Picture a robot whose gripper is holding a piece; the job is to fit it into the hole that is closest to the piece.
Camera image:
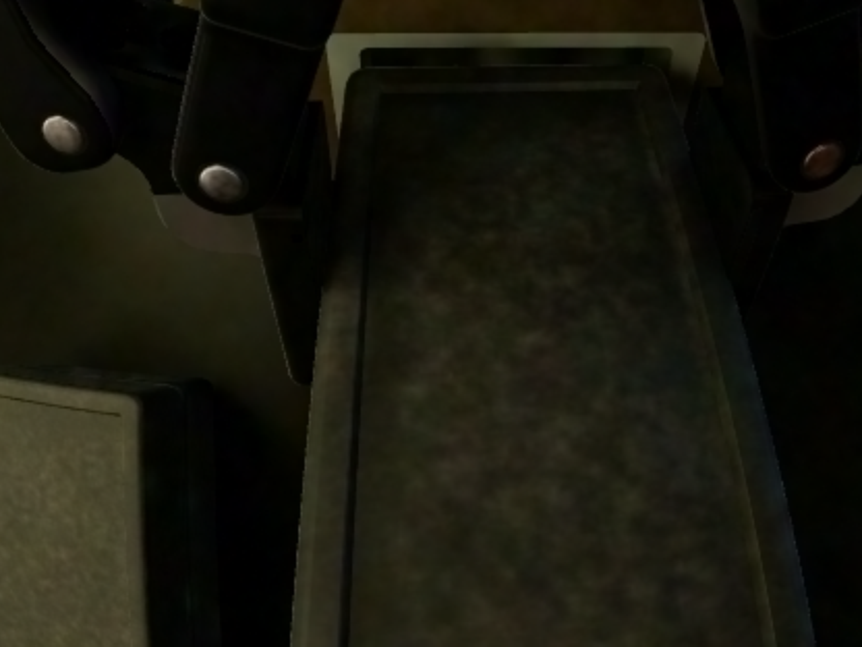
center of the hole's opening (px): (515, 111)
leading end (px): (503, 122)
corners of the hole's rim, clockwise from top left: (358, 47), (675, 46), (645, 163), (370, 167)
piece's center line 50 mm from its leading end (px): (528, 383)
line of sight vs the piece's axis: 45 degrees
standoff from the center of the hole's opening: 3 mm
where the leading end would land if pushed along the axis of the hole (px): (502, 109)
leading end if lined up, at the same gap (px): (516, 123)
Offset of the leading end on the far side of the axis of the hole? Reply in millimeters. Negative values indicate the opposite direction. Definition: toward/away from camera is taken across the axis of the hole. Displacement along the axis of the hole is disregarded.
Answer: -1
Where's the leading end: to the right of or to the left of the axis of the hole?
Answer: left
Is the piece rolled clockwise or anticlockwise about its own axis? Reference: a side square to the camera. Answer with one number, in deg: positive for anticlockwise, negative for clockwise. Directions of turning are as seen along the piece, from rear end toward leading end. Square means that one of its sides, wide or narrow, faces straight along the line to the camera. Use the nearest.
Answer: -7
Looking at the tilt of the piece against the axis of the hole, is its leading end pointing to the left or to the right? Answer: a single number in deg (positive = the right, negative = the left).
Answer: -1
